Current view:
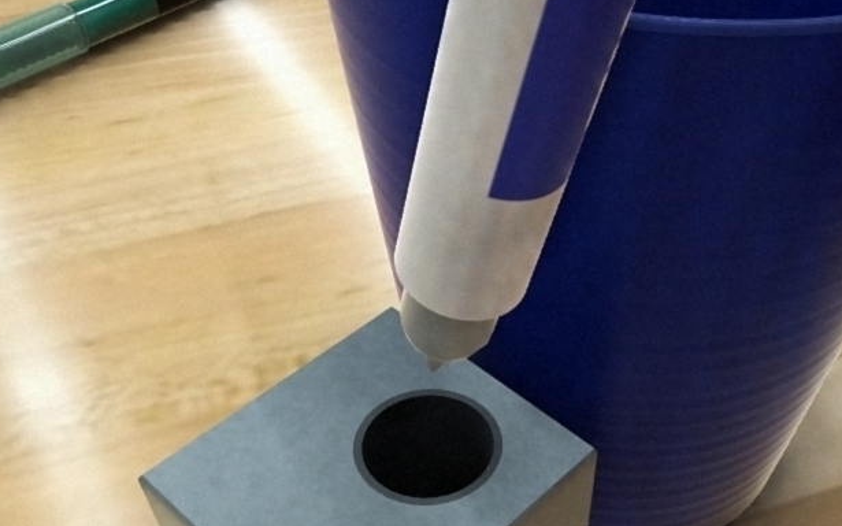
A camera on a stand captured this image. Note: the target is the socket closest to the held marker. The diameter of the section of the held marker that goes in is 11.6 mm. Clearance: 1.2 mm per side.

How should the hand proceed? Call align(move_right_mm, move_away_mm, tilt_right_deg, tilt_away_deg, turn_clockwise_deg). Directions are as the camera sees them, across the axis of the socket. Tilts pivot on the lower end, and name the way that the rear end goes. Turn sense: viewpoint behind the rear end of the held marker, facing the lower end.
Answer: align(-1.0, -0.4, -12, 8, 0)
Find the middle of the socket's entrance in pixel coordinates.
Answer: [428, 444]
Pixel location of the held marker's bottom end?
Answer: [432, 368]
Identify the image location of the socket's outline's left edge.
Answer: [361, 449]
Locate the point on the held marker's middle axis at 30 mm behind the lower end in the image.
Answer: [502, 130]
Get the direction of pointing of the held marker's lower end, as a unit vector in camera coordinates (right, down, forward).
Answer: [-0.25, 0.53, 0.81]
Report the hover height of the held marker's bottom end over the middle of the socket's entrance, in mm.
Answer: 11 mm
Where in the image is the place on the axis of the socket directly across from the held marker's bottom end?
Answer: [422, 372]
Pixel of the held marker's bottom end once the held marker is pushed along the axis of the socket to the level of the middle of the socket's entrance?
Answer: [437, 440]
